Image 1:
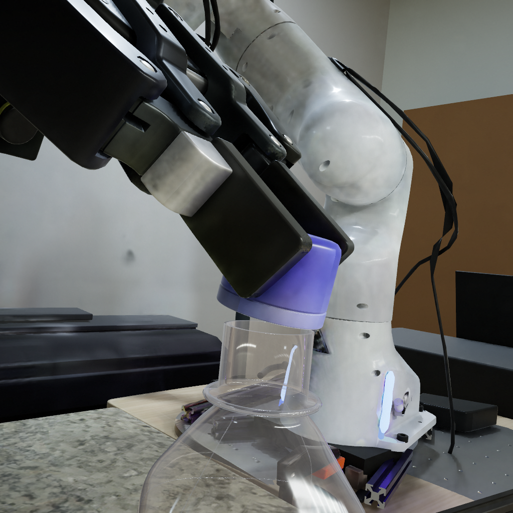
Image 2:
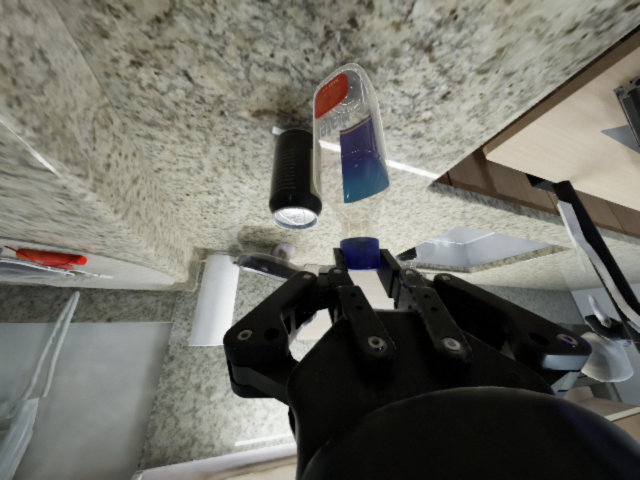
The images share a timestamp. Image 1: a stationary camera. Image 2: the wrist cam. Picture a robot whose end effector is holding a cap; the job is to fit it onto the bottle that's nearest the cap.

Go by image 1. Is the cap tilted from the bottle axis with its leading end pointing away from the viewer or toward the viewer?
away
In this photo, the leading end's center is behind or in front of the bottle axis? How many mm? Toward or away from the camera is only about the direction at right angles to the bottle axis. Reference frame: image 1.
0.8 mm behind
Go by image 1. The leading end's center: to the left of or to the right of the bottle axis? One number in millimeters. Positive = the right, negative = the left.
-0.4
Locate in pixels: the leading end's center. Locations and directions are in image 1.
[269, 311]
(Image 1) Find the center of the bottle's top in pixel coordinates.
[269, 327]
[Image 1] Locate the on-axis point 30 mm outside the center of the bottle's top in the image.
[279, 219]
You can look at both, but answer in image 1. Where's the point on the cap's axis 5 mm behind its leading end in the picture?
[273, 294]
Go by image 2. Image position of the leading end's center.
[359, 241]
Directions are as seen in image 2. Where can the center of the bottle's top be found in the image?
[357, 236]
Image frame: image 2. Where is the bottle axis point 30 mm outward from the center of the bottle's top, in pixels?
[361, 273]
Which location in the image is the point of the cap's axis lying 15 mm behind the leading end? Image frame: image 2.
[359, 260]
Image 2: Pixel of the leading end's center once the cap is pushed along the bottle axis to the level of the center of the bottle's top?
[358, 236]
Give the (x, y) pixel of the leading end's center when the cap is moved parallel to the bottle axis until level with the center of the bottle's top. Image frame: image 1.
[267, 326]
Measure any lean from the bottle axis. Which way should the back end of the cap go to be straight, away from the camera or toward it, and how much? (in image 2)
Toward the camera, 10 degrees.
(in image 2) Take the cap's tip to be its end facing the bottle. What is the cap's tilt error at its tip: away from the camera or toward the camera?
The tip is off by 10° toward the camera.
